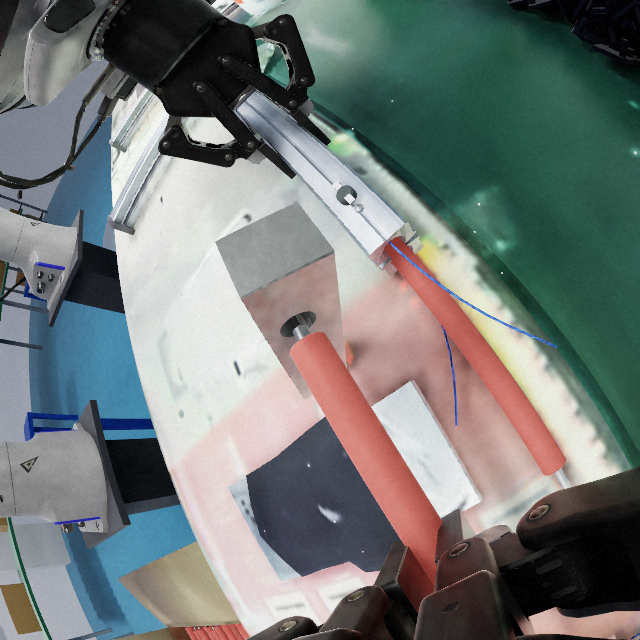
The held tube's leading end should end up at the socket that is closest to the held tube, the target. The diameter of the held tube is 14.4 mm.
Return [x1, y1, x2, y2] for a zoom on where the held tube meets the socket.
[200, 250, 420, 470]
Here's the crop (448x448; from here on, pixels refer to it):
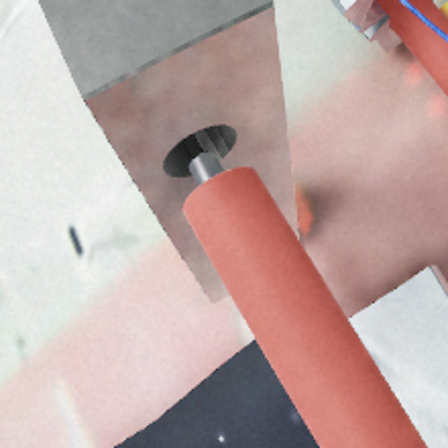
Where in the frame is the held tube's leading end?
(199, 158)
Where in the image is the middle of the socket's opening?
(200, 152)
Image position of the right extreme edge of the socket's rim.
(236, 131)
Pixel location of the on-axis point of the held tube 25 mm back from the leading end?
(271, 279)
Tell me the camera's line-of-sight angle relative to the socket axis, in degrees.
62
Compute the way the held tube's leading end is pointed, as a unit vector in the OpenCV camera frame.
[-0.49, -0.79, 0.37]
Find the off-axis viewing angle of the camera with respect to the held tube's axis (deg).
68
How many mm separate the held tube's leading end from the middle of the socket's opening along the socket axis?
3.4 mm
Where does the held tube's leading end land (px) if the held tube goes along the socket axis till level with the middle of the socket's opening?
(191, 143)
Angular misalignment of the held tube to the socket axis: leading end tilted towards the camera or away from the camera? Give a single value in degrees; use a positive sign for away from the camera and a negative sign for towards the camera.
-5
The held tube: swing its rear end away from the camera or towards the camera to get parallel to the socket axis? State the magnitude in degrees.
5° towards
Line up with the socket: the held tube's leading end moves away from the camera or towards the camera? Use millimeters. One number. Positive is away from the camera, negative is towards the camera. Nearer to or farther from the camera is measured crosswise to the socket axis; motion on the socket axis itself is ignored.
4.4
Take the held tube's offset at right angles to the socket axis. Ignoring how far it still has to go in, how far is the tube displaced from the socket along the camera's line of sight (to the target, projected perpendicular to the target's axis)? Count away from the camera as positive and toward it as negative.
-4.4 mm
